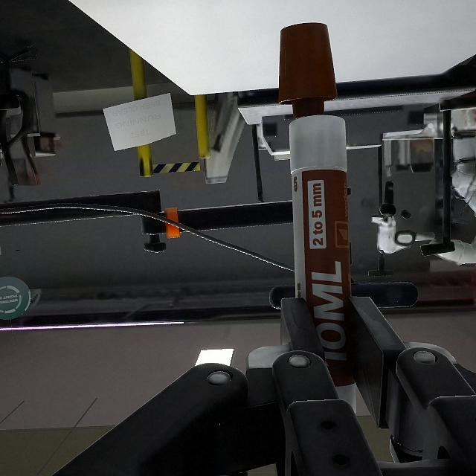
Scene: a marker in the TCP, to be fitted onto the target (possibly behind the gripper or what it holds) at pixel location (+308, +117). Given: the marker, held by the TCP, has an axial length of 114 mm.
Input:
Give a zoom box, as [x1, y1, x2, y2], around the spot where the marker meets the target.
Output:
[240, 100, 400, 260]
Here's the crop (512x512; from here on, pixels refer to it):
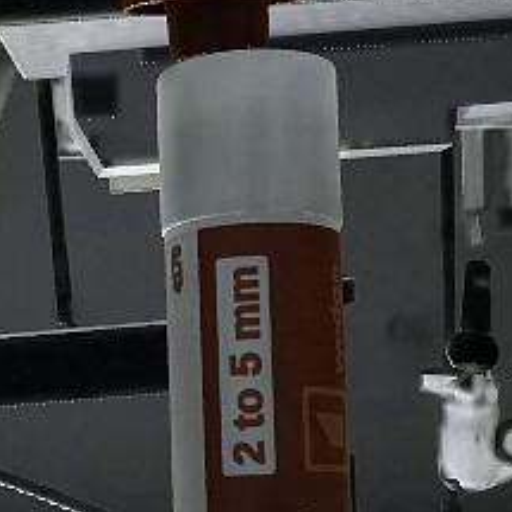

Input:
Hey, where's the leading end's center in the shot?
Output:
(245, 75)

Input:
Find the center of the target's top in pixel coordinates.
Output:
(219, 57)

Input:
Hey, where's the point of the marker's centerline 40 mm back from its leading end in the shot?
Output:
(260, 471)

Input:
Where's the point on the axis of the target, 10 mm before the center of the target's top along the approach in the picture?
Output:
(225, 157)

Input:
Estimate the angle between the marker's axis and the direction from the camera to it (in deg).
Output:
73.5°

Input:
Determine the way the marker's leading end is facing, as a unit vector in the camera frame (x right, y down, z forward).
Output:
[-0.02, -1.00, 0.09]

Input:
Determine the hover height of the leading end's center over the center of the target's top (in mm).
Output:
2 mm

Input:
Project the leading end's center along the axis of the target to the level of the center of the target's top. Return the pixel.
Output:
(244, 54)

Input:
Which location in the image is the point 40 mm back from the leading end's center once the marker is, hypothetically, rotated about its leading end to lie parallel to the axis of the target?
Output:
(267, 467)

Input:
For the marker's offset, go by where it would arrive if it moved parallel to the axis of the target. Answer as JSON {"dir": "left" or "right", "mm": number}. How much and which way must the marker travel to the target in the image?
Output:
{"dir": "left", "mm": 2}

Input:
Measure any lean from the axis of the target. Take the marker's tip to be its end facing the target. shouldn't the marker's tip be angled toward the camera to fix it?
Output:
yes

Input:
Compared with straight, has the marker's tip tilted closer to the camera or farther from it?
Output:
Farther from the camera.

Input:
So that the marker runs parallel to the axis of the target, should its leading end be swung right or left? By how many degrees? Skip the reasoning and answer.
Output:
Left, 1.1°

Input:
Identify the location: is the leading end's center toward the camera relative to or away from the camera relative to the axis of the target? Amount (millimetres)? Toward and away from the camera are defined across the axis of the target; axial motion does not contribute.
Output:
Can't tell exactly from this view: probably between 12 mm toward and 2 mm away. A closer look or another angle would help.
